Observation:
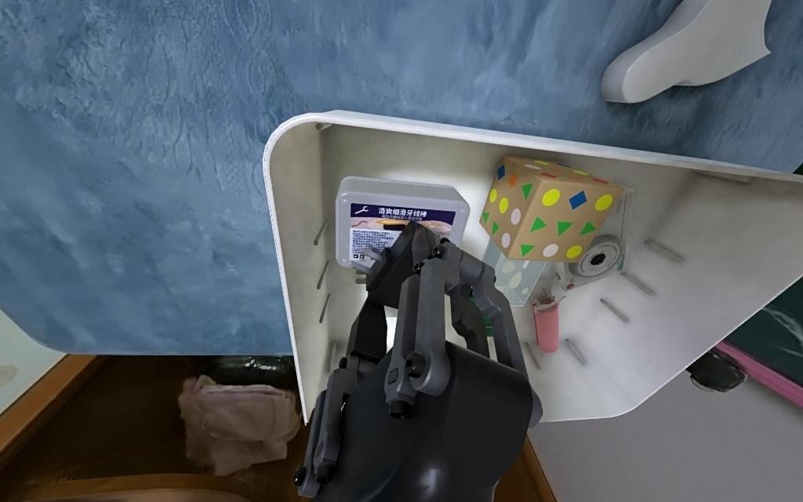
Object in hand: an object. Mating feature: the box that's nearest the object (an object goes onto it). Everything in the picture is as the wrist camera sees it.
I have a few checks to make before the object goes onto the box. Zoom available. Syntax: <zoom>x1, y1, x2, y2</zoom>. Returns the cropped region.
<zoom>280, 130, 540, 390</zoom>
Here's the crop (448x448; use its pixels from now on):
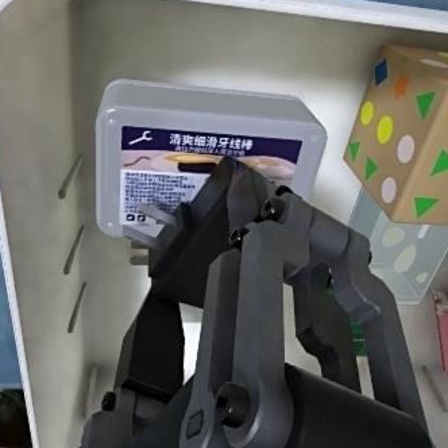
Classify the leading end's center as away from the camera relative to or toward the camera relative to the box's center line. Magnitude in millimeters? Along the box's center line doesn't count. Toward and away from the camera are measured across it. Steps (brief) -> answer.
Leading end at (216, 222), box at (209, 184)
Gap along the axis ≈ 2.3 mm
Pushed straight on, it lands at (215, 219)
Its miss has a component of 35.5 px away from the camera
Scale that way ≈ 1.98 px/mm
Offset = 35.5 / 1.98 = 17.9 mm
Answer: 17.9 mm away
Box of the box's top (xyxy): [95, 104, 333, 246]
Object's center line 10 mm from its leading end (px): (219, 236)
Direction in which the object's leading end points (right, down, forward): [-0.12, -0.56, 0.82]
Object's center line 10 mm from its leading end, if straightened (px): (219, 236)
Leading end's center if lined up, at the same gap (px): (209, 187)
